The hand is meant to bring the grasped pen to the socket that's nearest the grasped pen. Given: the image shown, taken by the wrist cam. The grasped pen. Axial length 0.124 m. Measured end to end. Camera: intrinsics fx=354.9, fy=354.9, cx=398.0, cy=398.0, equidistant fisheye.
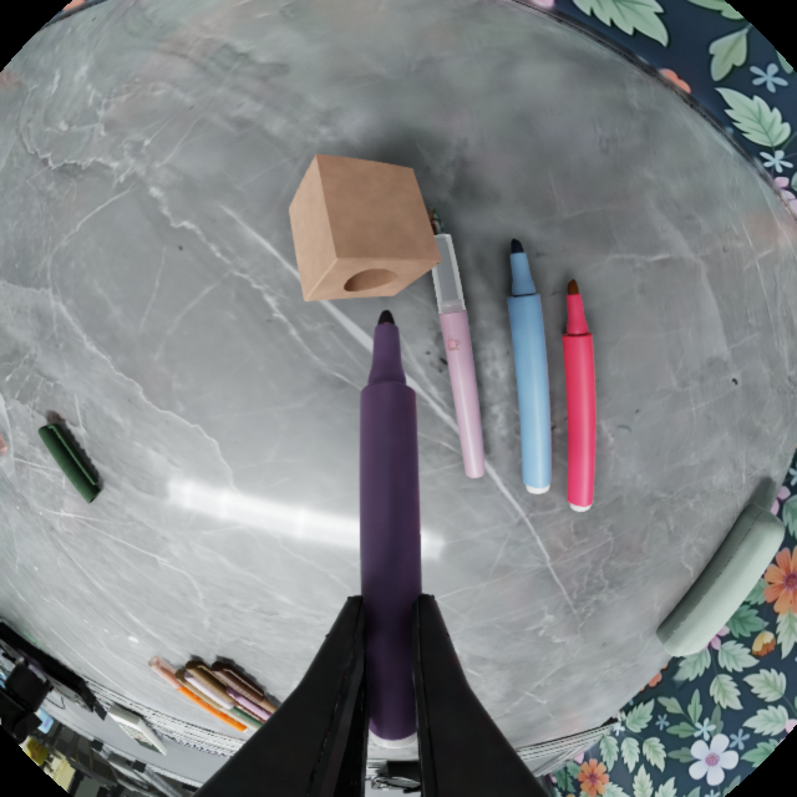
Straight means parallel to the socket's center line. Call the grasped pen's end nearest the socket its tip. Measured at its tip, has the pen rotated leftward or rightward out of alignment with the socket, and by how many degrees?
Rightward, 11°

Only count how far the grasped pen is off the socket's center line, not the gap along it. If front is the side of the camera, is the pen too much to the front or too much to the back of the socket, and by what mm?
Too much to the front, 2.8 mm.

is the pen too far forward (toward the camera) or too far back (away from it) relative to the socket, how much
too far forward, 2.8 mm

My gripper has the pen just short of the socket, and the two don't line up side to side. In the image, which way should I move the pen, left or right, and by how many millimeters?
Left, 2.9 mm

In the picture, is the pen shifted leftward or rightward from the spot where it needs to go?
It's shifted rightward.

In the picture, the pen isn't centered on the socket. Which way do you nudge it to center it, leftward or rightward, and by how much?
Leftward, 2.9 mm

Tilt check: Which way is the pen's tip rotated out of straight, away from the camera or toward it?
The tip is rotated 18° away from the camera.
